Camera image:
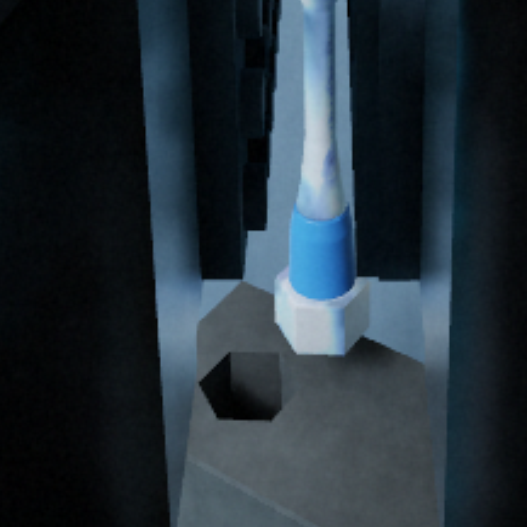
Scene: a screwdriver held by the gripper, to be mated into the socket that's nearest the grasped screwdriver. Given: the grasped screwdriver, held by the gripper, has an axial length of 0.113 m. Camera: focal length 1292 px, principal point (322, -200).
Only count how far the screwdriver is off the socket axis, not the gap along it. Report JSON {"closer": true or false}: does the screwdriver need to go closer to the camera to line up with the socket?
{"closer": true}
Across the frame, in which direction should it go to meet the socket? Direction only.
left
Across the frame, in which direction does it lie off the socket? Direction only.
right
